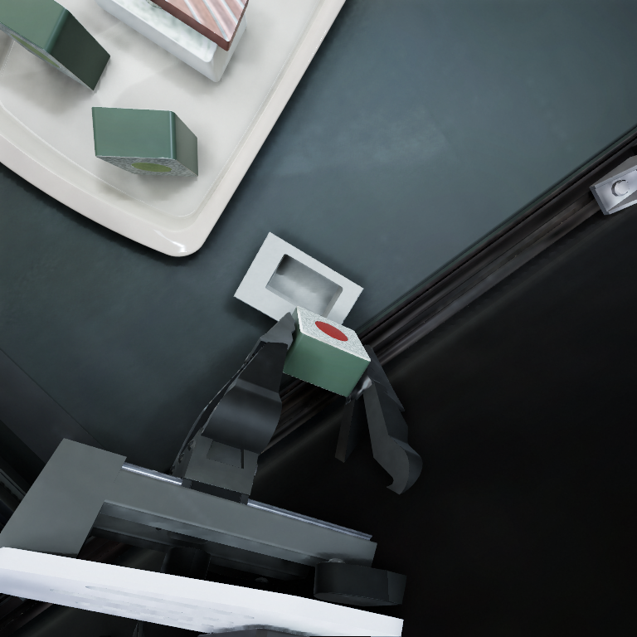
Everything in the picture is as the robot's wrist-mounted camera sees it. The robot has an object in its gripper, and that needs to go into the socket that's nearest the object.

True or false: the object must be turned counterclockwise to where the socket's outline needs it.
False

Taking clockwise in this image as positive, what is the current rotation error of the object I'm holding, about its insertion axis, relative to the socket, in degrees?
-4°

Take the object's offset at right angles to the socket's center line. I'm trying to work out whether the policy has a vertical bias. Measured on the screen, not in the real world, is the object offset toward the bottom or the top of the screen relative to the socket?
Bottom

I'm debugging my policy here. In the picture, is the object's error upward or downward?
Downward

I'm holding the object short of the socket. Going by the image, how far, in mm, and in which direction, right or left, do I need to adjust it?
7 mm, left

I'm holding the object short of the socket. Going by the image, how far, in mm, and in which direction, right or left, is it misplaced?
7 mm, right

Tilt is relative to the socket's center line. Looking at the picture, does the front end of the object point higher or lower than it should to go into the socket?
higher

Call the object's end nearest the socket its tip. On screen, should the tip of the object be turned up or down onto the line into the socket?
down

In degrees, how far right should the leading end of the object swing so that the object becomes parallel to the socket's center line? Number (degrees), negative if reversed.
4

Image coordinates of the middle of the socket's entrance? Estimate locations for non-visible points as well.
x=304, y=288

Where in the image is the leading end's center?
x=317, y=333

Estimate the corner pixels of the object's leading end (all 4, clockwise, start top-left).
x=296, y=304, x=354, y=330, x=337, y=359, x=280, y=335

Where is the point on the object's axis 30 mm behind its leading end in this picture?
x=325, y=359

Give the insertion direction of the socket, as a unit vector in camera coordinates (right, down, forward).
[-0.06, -0.18, 0.98]

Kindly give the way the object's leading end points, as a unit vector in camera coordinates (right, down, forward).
[-0.12, -0.38, 0.92]

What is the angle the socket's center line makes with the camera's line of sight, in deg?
5°

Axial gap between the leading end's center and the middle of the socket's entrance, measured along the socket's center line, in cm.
Can't tell exactly when looking along the axis: roughly 0 to 1.6 cm. A side view would help.

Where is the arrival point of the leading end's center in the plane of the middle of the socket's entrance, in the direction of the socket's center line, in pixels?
x=317, y=330

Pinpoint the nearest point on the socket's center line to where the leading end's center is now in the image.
x=304, y=289
